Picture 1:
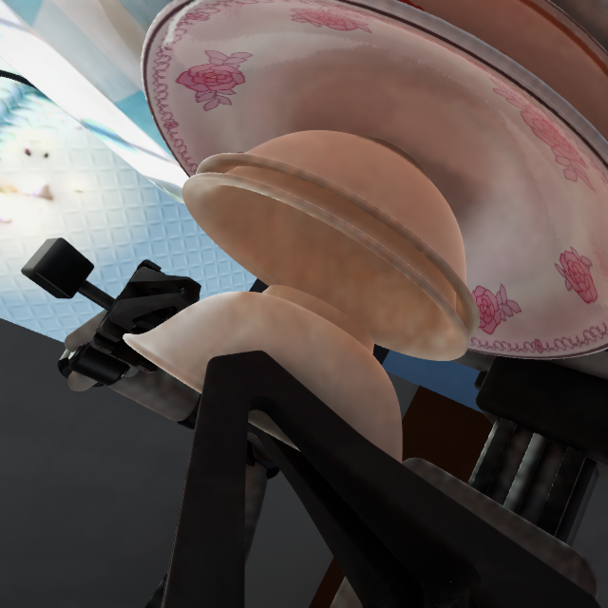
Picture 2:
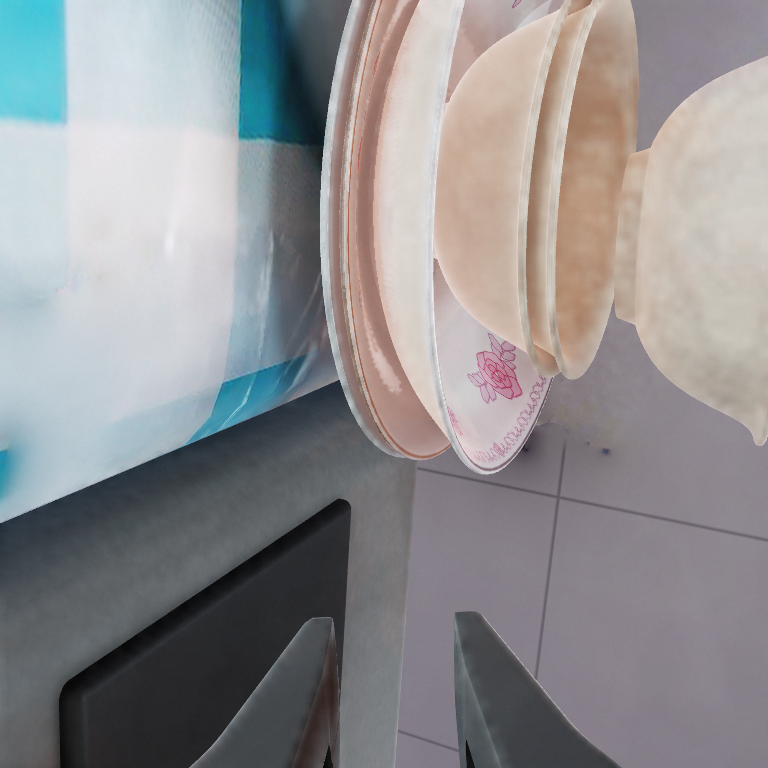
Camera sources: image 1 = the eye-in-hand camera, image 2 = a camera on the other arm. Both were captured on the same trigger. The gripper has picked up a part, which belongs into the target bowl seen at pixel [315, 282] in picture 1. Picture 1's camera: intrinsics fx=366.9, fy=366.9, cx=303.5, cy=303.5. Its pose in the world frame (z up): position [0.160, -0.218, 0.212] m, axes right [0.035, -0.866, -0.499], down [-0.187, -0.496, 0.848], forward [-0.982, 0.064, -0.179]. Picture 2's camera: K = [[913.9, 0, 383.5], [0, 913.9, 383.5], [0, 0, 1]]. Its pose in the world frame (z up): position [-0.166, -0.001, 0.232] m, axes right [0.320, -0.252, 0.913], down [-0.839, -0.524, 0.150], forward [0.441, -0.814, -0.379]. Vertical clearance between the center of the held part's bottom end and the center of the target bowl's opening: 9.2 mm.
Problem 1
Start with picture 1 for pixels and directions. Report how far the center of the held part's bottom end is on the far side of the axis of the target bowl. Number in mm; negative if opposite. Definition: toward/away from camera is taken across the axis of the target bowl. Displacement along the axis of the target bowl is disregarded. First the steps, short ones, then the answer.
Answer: Picture 1: leading end at [319, 318], target bowl at [315, 282]
Picture 2: leading end at [624, 237], target bowl at [600, 187]
Let g be the gap along the axis, d the offset away from picture 1's camera, and s the offset to the right in picture 1
s ≈ 8.6 mm
In picture 1 it looks 11.6 mm out along the axis: 0.97 g + 0.24 d - 0.01 s = 11.6
In picture 2 it looks 14.1 mm across the axis (down is positive): 0.71 d + 0.7 s = 14.1
Solving: g = 9.2 mm, d = 11.4 mm
=> 11.4
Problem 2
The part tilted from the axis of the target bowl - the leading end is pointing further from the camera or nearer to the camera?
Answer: Further
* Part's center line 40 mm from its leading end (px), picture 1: [269, 408]
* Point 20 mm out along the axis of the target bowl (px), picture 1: [288, 327]
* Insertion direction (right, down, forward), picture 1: [0.50, -0.85, 0.18]
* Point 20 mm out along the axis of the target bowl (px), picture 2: [669, 191]
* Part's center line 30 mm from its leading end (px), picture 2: [732, 241]
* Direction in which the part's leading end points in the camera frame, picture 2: [-0.94, -0.09, 0.33]
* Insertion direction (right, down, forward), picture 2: [-0.91, -0.15, 0.38]
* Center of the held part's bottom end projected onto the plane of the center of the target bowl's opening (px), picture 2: [594, 234]
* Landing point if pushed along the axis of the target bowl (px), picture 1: [330, 299]
